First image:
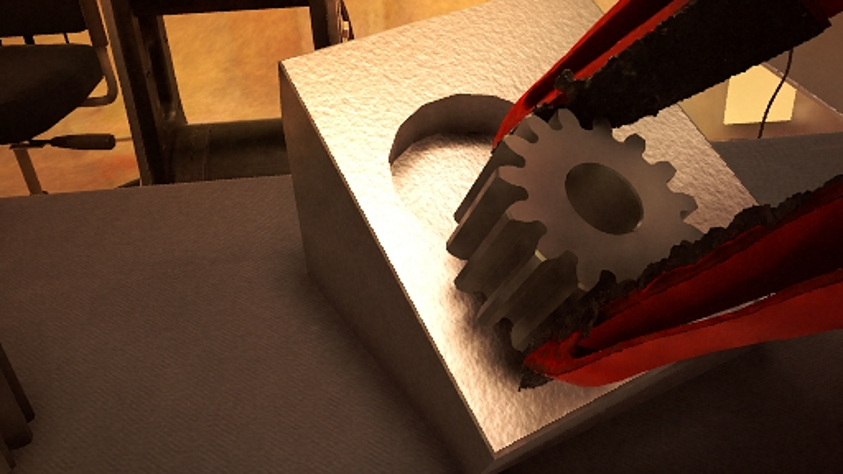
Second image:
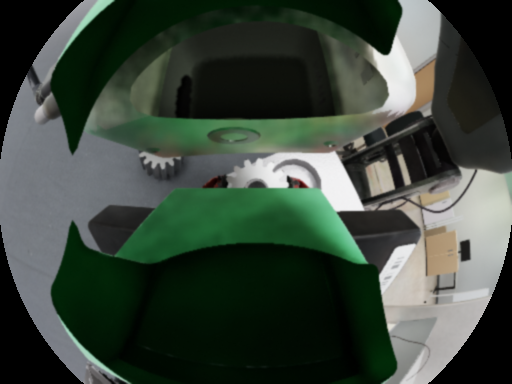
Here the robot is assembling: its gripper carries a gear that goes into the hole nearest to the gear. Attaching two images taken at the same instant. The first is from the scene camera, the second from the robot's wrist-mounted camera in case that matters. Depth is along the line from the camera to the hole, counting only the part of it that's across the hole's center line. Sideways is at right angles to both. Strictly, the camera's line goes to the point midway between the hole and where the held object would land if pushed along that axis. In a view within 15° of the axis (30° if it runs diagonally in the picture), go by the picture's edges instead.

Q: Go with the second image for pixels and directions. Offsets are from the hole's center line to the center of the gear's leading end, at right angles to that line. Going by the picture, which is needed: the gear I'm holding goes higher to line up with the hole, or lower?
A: higher
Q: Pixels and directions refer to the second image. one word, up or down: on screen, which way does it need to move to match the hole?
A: up
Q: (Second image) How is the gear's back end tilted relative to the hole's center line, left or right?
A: right
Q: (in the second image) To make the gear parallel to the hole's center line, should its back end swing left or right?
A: left
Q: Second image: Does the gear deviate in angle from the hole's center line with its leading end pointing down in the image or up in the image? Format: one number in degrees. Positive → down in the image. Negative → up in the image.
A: -11.4
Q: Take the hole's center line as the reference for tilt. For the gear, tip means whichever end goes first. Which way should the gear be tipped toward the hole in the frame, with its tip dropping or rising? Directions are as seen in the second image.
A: dropping
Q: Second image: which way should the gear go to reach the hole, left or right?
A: right
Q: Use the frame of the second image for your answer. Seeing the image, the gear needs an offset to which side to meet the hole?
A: The right
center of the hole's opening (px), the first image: x=484, y=167
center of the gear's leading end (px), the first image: x=540, y=267
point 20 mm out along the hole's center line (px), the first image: x=503, y=113
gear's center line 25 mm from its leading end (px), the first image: x=604, y=198
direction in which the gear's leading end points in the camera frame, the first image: [-0.32, 0.53, 0.79]
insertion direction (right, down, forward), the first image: [-0.13, 0.49, 0.86]
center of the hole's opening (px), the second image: x=295, y=184
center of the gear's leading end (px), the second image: x=257, y=190
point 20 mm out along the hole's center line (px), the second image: x=298, y=178
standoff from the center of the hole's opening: 9 mm
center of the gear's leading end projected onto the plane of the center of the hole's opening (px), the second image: x=257, y=192
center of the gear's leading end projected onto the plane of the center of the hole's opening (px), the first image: x=529, y=284
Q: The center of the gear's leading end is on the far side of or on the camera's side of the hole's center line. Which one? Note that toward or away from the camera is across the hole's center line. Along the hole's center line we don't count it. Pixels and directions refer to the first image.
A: camera's side
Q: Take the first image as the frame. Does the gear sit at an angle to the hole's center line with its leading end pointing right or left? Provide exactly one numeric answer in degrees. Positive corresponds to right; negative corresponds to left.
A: -8.4
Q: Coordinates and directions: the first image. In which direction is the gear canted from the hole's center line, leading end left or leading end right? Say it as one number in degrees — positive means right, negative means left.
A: -8.4
